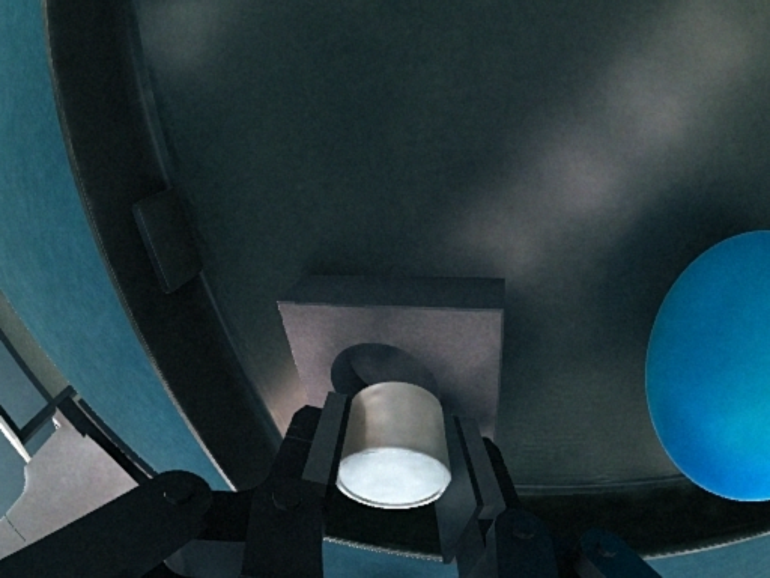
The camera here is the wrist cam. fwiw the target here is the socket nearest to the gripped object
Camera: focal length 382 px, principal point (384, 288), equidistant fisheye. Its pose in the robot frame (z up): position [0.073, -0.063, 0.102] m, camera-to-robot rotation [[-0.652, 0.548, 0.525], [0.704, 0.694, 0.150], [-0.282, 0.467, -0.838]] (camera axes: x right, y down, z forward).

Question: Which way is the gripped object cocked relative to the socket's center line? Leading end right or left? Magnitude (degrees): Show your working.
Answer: Leading end at (395, 414)
20 mm back along its center line: (392, 470)
If it were straight, that would be at (375, 467)
The difference has a component of 16.9 px right
At about 3.85 px/mm, that's 16.9 / 3.85 = 4.4 mm
Its tail end leans asin(4.4 / 20) = 13° that way, so its leading end points left
Answer: left, 13°

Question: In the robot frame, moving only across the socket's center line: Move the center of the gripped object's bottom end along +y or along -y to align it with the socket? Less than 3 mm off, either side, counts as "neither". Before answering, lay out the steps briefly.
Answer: Move right ≈ -6.2 mm, along [-0.48, 0.88, 0.00]
Move farther from the camera ≈ -2.2 mm, along [0.88, 0.48, 0.00]
y: -6.2 × 0.88 + -2.2 × 0.48 = -6.5 mm
Answer: -y

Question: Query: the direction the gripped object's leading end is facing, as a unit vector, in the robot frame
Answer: [0.15, -0.17, -0.97]

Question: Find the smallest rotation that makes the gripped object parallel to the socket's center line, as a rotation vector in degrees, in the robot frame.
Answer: [10, 9, 0]

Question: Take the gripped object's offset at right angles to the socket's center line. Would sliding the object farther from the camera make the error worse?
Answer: Yes

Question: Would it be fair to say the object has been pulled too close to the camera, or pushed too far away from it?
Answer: pushed
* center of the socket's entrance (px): (383, 389)
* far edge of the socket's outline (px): (371, 421)
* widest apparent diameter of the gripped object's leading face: 94 px
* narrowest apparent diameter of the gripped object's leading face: 62 px
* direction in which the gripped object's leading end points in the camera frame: [0.06, -0.49, 0.87]
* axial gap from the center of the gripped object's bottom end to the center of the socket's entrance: 5.7 mm
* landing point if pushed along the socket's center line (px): (400, 400)
